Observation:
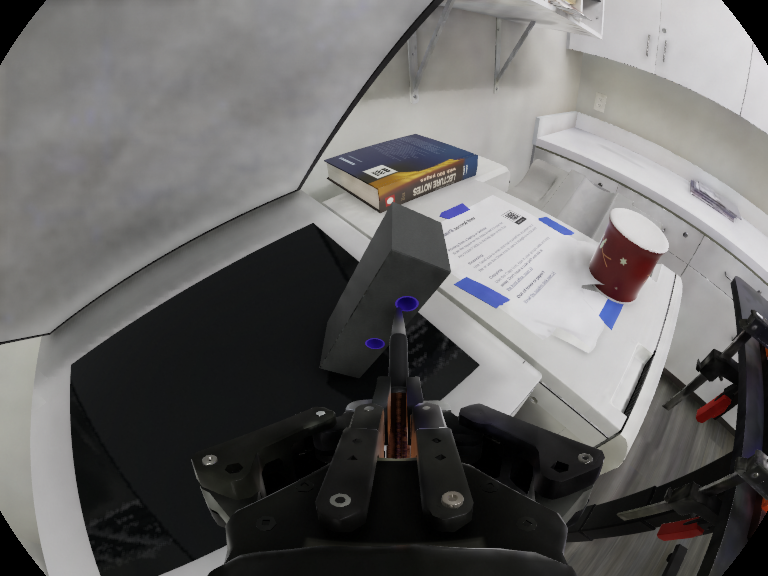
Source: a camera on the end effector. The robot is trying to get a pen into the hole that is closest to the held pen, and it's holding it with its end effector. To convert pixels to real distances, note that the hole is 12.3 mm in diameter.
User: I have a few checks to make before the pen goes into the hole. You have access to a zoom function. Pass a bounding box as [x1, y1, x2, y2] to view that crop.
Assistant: [340, 270, 440, 370]
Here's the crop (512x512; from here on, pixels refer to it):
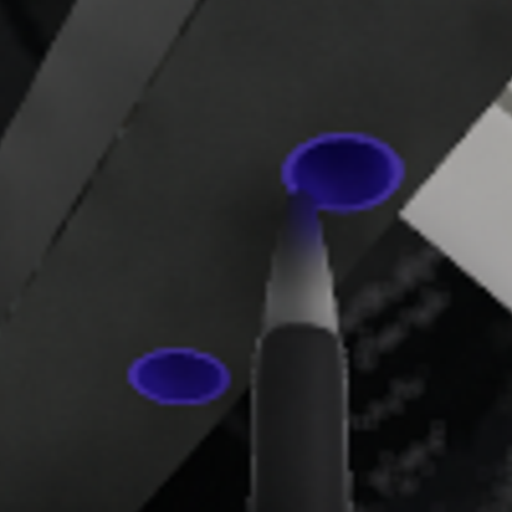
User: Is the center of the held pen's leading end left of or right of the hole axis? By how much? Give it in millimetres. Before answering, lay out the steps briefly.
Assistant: Leading end at [299, 198], hole at [342, 173]
Gap along the axis ≈ 2.3 mm
Pushed straight in, it lands at [299, 183]
Its miss has a component of 43.0 px left
Scale that way ≈ 8.24 px/mm
Offset = 43.0 / 8.24 = 5.2 mm
=> 5.2 mm left
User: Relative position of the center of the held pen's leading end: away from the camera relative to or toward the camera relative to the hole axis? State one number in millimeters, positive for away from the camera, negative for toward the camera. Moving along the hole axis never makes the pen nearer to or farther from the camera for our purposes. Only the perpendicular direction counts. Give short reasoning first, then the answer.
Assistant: Leading end at [299, 198], hole at [342, 173]
Gap along the axis ≈ 2.3 mm
Pushed straight in, it lands at [299, 183]
Its miss has a component of 9.6 px away from the camera
Scale that way ≈ 5.4 px/mm
Offset = 9.6 / 5.4 = 1.8 mm
=> 1.8
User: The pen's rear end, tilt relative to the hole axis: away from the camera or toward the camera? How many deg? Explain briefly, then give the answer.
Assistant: Leading end at [299, 198]
30 mm back along its center line: [300, 429]
If it were straight, that would be at [300, 407]
The difference has a component of 25.9 px away from the camera
At about 4.8 px/mm, that's 25.9 / 4.8 = 5.4 mm
Its rear end leans asin(5.4 / 30) = 10° that way, so its leading end points toward the camera
=> 10 deg away
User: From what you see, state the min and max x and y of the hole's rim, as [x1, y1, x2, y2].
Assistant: [292, 139, 393, 205]
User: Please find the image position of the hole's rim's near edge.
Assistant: [342, 139]
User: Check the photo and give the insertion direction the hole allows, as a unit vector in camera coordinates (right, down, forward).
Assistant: [0.03, -0.72, 0.70]
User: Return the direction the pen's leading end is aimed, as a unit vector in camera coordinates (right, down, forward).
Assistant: [0.02, -0.83, 0.56]
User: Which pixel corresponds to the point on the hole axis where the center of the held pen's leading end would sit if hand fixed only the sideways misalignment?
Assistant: [343, 187]
